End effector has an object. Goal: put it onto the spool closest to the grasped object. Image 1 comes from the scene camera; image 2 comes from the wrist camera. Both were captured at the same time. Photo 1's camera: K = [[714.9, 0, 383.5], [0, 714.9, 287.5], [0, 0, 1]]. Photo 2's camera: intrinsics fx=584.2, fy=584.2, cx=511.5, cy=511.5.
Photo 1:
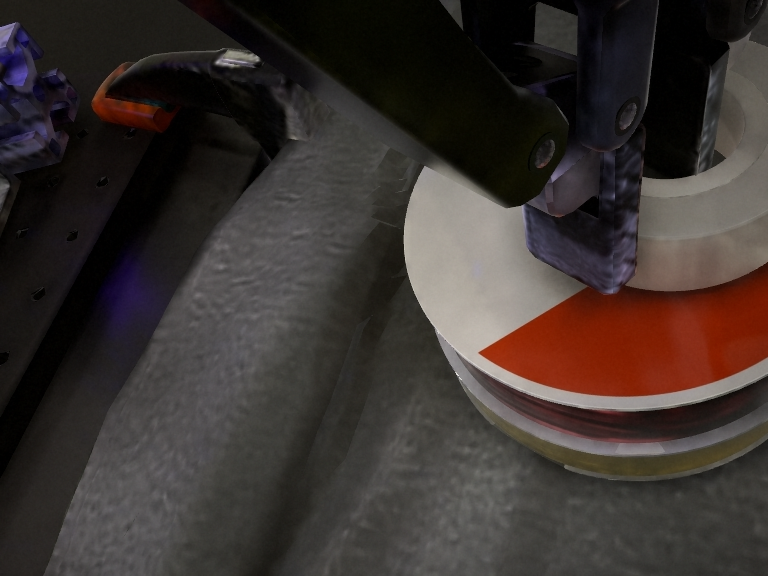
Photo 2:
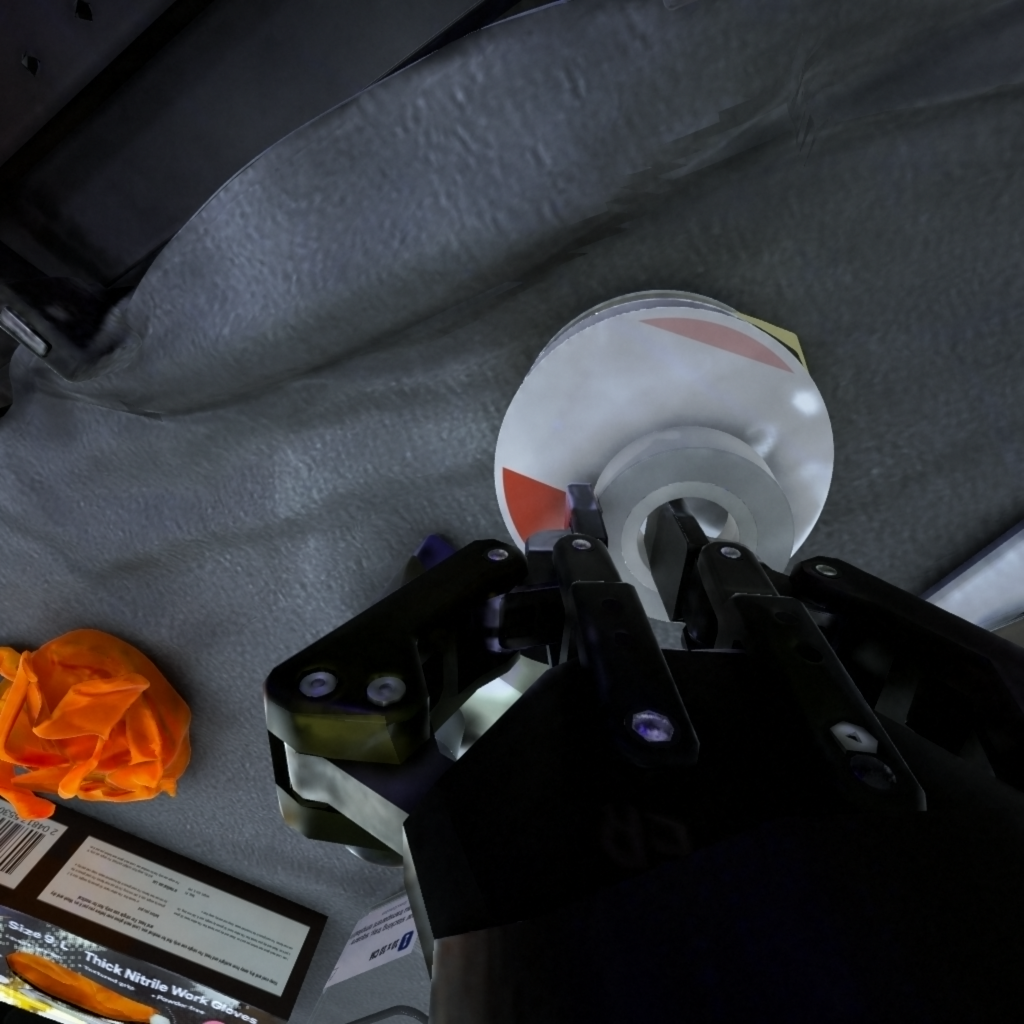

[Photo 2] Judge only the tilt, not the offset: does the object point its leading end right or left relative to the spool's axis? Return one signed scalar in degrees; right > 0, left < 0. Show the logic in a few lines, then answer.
Leading end at (681, 512)
10 mm back along its center line: (684, 527)
If it were straight, that would be at (685, 527)
The difference has a component of 0.7 px left
At about 3.63 px/mm, that's 0.7 / 3.63 = 0.2 mm
Its rear end leans asin(0.2 / 10) = 1° that way, so its leading end points right
So: 1
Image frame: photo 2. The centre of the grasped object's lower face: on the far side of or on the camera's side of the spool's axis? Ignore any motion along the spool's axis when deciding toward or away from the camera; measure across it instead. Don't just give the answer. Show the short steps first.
Photo 2: leading end at (681, 512), spool at (655, 480)
Photo 1: leading end at (669, 186), spool at (612, 204)
Let g be the gap along the axis, d the offset away from photo 2's camera, and s the offset to the right in photo 2
s ≈ 5.4 mm
In photo 2 it looks 10.9 mm out along the axis: 0.4 g + 0.92 d - 0.03 s = 10.9
In photo 1 it looks 3.0 mm out along the axis: 0.62 g - 0.25 d + 0.74 s = 3.0
Solving: g = 2.8 mm, d = 10.8 mm
So: Far side
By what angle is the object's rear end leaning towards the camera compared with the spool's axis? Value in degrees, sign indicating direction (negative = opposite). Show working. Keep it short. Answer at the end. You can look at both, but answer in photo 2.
Leading end at (681, 512)
10 mm back along its center line: (684, 527)
If it were straight, that would be at (685, 527)
The difference has a component of 0.5 px towards the camera
At about 3.08 px/mm, that's 0.5 / 3.08 = 0.2 mm
Its rear end leans asin(0.2 / 10) = 1° that way, so its leading end points away from the camera
So: 1
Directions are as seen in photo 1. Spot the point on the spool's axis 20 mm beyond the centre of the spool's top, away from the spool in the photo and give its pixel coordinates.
(609, 143)
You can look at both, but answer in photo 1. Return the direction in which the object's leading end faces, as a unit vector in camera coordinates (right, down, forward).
[0.31, 0.52, 0.80]
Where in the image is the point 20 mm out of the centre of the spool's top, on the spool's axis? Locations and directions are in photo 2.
(661, 509)
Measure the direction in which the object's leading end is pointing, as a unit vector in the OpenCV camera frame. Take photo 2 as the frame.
[0.17, -0.43, 0.89]
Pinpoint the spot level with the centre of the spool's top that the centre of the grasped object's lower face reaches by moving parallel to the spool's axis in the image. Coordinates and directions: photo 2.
(680, 508)
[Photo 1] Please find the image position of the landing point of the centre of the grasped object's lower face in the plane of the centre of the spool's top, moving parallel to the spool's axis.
(668, 194)
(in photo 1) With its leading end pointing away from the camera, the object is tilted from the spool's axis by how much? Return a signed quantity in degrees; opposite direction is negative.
1
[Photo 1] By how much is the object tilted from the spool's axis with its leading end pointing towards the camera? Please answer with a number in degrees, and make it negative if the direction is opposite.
-1
